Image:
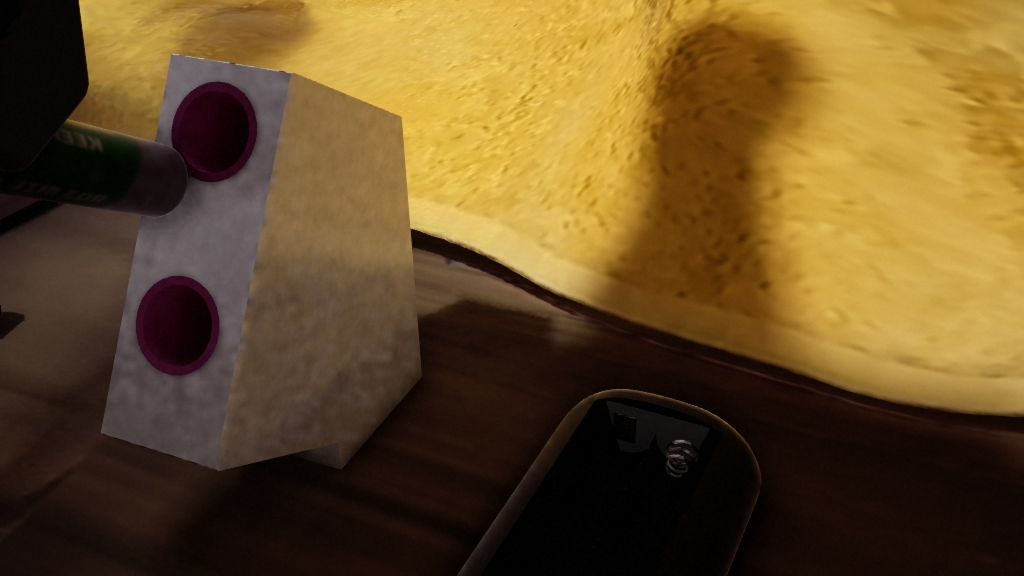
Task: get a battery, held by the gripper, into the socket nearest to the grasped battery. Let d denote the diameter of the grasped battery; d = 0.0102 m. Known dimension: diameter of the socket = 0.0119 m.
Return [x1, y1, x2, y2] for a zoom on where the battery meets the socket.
[0, 10, 310, 320]
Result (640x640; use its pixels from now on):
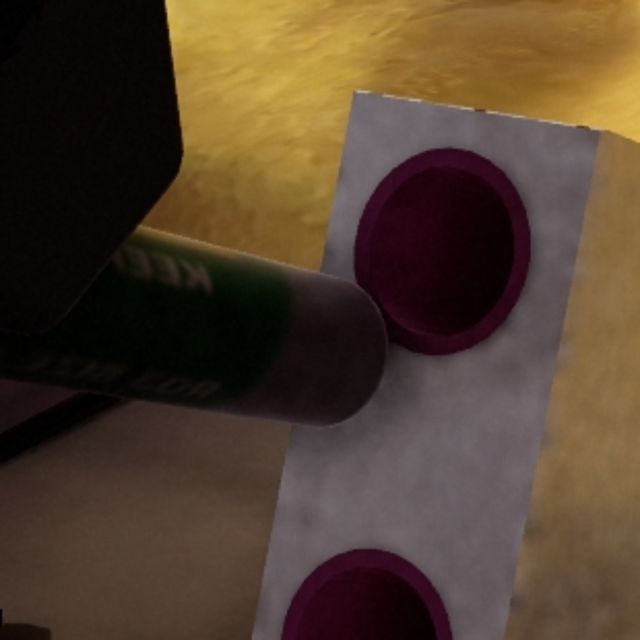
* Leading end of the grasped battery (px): [329, 353]
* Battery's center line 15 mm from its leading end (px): [171, 320]
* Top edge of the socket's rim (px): [458, 166]
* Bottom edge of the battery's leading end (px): [313, 427]
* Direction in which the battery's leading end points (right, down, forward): [0.33, 0.04, 0.94]
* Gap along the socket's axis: 5.3 mm
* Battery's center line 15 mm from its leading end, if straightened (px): [171, 324]
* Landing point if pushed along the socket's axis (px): [378, 362]

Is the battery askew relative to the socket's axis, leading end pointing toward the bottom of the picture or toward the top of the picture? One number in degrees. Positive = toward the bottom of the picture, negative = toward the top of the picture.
1

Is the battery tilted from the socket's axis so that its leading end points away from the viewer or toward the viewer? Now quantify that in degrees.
0°

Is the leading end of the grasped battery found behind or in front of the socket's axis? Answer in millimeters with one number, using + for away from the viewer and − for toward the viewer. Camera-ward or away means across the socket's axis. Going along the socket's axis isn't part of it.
3.2

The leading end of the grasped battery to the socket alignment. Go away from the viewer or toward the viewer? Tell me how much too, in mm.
3.2 mm toward
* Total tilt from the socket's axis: 1°
